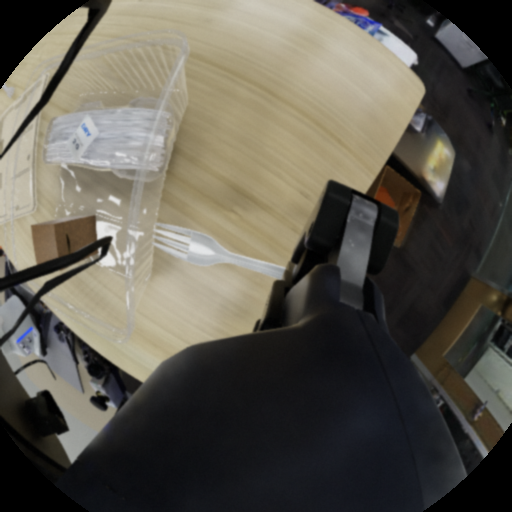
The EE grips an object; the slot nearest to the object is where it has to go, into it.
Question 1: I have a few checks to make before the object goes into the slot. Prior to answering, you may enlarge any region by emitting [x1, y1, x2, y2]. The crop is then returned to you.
[0, 100, 300, 400]
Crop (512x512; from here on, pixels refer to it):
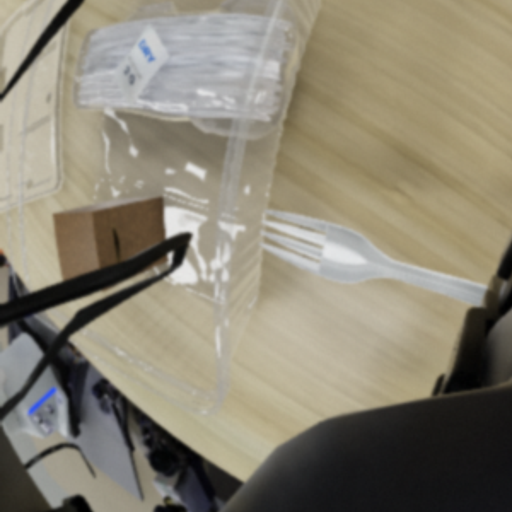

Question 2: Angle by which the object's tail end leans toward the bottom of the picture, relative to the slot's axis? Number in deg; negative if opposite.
+15

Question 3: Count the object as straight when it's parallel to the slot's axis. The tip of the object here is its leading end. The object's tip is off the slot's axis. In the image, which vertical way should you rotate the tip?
Down

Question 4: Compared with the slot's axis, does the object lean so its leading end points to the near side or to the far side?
Far side

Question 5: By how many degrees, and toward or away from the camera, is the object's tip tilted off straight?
2 degrees, away from the camera.

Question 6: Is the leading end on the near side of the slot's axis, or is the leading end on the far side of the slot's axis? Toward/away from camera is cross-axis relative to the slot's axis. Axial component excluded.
Near side

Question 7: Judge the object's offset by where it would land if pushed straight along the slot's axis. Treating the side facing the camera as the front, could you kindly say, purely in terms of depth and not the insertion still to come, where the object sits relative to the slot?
In front of it

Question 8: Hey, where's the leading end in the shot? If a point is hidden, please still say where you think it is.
(260,226)

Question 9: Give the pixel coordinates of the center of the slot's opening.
(117,247)

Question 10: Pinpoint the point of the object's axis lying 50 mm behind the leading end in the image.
(351,257)

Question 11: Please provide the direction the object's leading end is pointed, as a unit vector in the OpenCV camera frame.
[-0.95, -0.31, 0.00]

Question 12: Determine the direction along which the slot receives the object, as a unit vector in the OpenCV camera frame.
[-1.00, -0.06, -0.01]

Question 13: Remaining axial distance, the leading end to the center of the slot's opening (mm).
124 mm

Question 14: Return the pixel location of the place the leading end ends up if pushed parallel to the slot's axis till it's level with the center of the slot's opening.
(107,224)
